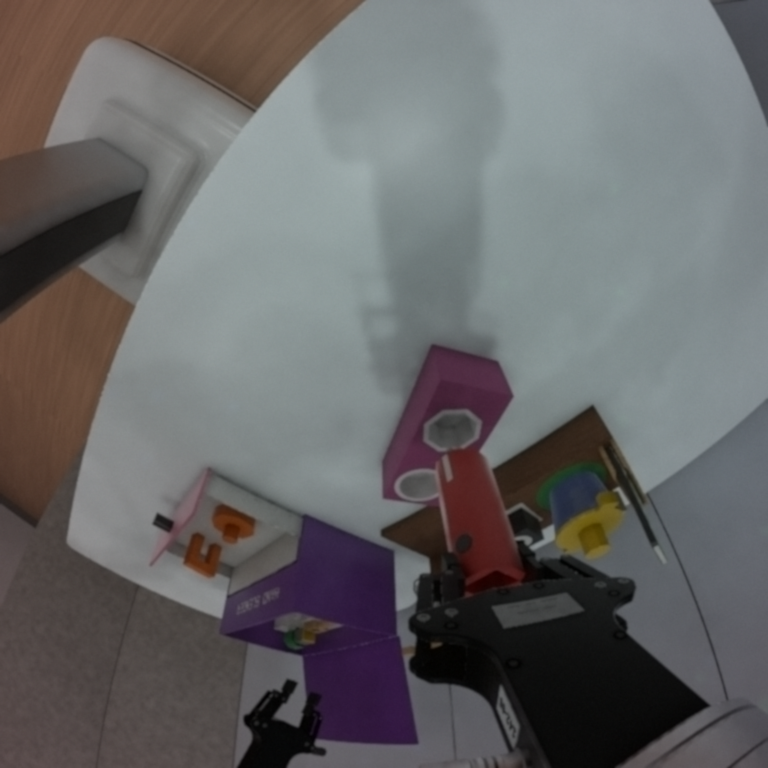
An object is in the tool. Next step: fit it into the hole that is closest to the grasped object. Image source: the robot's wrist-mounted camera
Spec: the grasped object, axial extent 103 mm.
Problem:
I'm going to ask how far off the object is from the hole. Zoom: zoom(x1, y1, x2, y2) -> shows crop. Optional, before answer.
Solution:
zoom(280, 350, 580, 650)
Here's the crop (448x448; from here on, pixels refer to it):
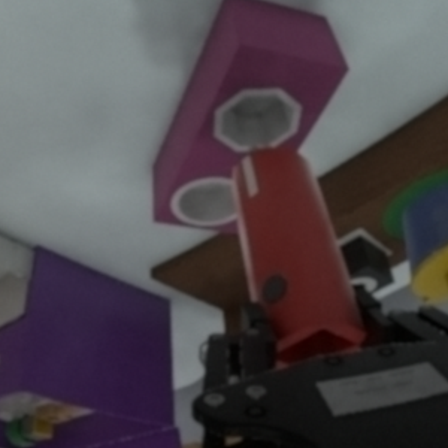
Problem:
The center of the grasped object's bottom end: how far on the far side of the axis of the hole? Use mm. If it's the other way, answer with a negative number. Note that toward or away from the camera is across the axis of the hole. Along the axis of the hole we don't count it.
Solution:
-0.1
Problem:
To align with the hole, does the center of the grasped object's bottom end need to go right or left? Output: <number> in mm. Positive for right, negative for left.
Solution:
-0.1
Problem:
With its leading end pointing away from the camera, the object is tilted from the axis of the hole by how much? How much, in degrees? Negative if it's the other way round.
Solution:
6
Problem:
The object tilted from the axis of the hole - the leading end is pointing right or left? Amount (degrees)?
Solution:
2° left
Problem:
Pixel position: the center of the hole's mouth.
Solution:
(257, 121)
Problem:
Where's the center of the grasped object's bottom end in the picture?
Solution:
(264, 153)
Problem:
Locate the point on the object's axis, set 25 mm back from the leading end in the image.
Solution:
(274, 191)
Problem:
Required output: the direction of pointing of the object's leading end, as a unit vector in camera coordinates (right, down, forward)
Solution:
[-0.03, -0.52, 0.86]
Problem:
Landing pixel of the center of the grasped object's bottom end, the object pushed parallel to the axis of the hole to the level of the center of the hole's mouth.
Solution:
(257, 121)
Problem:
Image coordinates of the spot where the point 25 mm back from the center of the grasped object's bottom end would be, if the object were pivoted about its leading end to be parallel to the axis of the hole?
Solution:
(273, 196)
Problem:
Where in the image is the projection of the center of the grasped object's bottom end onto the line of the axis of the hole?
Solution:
(264, 153)
